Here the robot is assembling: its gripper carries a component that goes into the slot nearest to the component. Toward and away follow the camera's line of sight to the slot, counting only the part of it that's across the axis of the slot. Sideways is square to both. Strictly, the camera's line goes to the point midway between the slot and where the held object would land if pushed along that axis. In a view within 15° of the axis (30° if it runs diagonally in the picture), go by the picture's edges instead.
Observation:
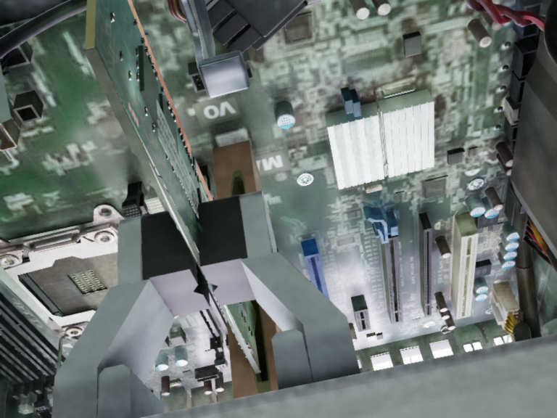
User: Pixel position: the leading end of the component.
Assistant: (251, 327)

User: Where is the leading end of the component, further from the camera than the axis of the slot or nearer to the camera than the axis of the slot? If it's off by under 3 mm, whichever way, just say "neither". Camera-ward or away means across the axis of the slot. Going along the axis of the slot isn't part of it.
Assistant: neither

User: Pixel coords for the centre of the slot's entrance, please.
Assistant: (254, 335)

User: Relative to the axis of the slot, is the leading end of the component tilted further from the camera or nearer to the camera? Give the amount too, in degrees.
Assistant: 9 degrees further

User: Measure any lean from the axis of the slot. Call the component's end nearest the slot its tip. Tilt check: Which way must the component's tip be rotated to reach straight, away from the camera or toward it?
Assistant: The tip must be rotated 9° toward the camera.

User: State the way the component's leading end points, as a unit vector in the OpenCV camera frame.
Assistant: [0.13, 0.53, 0.84]
